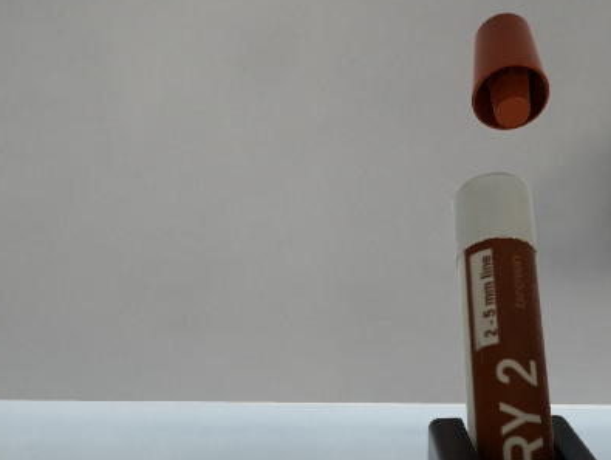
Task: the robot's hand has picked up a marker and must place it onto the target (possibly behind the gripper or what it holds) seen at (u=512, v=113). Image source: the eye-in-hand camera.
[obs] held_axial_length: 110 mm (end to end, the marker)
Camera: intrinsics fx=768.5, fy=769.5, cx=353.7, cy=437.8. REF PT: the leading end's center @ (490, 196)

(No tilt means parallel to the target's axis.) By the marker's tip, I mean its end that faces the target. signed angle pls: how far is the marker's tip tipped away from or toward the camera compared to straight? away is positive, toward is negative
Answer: -9.9°
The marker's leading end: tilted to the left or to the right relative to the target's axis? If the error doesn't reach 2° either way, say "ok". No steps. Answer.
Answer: ok
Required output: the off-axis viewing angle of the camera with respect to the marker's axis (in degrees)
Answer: 53.7°
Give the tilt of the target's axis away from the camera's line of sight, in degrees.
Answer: 38.8°
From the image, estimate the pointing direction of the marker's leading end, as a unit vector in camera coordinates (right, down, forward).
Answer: [-0.01, -0.94, 0.34]
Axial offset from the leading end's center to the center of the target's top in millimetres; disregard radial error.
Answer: 26 mm
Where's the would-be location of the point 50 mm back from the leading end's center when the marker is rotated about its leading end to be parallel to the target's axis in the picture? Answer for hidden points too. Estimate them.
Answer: (511, 379)
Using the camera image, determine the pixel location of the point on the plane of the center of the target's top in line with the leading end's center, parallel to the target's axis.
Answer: (482, 120)
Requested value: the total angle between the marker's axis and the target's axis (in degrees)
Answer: 9.9°
